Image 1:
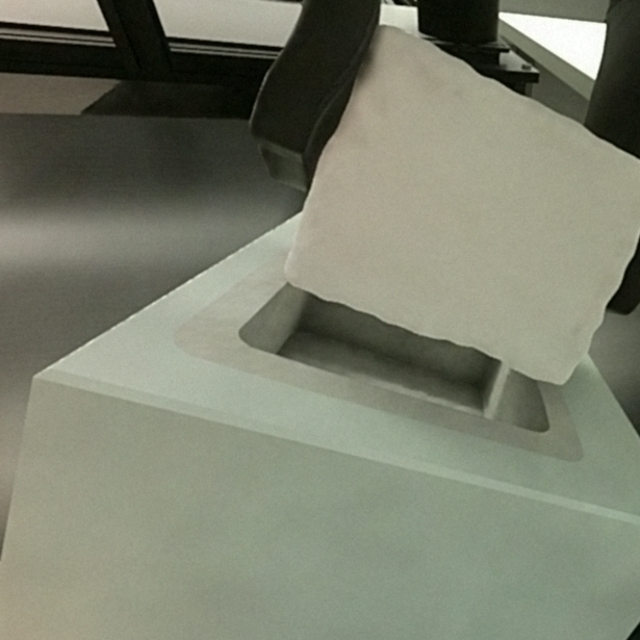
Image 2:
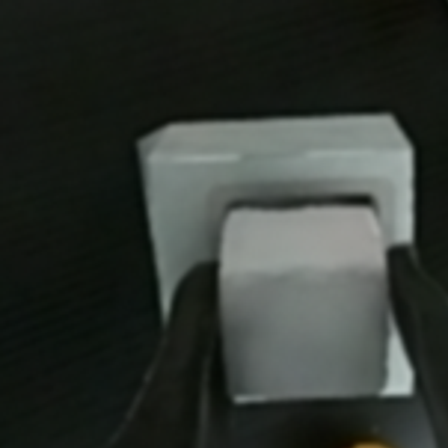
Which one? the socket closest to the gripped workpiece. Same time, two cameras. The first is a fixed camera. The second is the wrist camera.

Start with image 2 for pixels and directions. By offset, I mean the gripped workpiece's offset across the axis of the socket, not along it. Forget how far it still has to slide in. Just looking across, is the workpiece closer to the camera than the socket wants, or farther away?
closer
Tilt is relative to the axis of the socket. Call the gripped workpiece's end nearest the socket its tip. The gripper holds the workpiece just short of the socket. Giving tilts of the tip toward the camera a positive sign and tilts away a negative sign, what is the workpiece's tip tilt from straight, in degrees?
+5°
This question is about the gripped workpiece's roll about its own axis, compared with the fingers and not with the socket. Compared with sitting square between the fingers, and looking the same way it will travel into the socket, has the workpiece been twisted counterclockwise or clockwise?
clockwise
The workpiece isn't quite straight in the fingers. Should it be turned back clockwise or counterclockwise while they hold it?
It should be turned back counterclockwise, 7 degrees.
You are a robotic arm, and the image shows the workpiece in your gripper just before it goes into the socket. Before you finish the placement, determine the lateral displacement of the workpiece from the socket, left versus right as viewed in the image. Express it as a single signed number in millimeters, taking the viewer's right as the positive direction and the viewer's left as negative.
-0.8 mm
